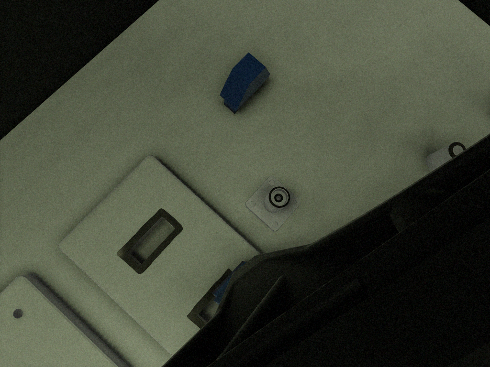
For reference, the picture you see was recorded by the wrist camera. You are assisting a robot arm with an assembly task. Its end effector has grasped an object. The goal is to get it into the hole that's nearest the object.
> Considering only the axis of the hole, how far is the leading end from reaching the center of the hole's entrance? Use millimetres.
Unclear when looking along the axis: roughly 0 to 11 mm. A look from the side would help.
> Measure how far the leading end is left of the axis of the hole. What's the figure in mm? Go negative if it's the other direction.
-4.0
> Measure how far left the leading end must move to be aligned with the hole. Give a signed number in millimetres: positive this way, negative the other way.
4.0
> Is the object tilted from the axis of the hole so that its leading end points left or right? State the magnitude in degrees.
Hard to tell from this view: somewhere between 56 deg left and 0 deg. A closer look or another angle would help.
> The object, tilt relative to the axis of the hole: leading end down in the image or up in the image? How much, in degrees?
Can't tell exactly from this view: somewhere between 55 deg up and 1 deg down. I'd look again from closer, or from another side.
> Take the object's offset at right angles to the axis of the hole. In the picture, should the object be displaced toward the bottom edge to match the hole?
Yes
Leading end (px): (234, 284)
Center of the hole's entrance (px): (222, 305)
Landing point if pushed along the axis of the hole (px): (233, 283)
